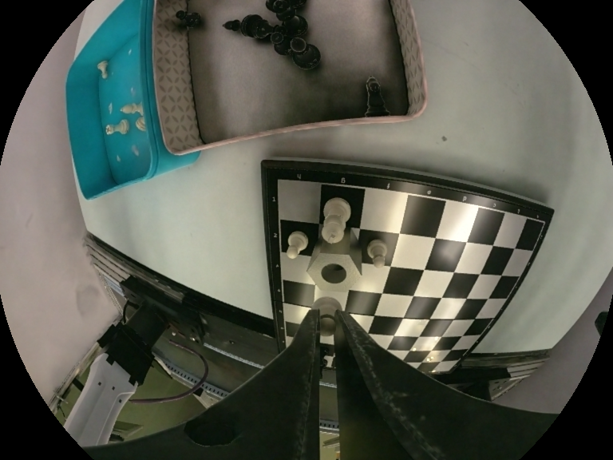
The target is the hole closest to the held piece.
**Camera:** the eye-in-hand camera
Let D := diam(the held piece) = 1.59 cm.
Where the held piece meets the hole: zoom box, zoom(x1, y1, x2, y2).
zoom(260, 200, 430, 370)
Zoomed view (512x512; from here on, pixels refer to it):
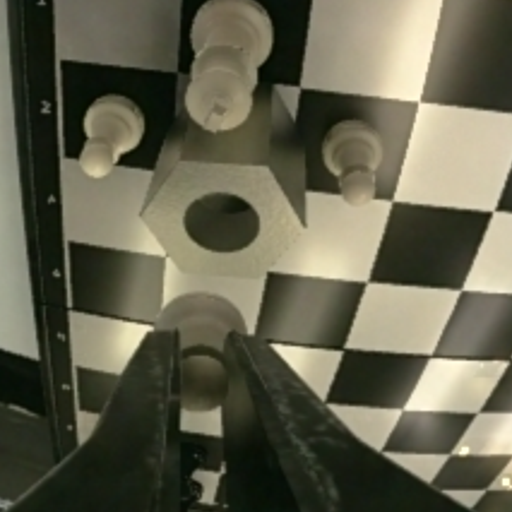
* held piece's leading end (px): (199,333)
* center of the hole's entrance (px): (221,223)
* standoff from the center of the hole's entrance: 37 mm
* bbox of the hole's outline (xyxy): [183, 192, 260, 253]
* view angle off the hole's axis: 39 degrees
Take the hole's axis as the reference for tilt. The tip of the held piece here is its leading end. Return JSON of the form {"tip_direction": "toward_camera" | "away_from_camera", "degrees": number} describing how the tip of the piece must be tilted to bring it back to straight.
{"tip_direction": "toward_camera", "degrees": 28}
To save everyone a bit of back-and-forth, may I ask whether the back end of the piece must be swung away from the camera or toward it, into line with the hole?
Away
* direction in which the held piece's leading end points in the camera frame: [0.09, 0.00, 1.00]
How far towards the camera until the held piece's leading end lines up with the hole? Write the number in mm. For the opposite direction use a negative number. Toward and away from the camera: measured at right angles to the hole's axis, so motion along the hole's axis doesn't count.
-5
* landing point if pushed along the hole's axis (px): (222,206)
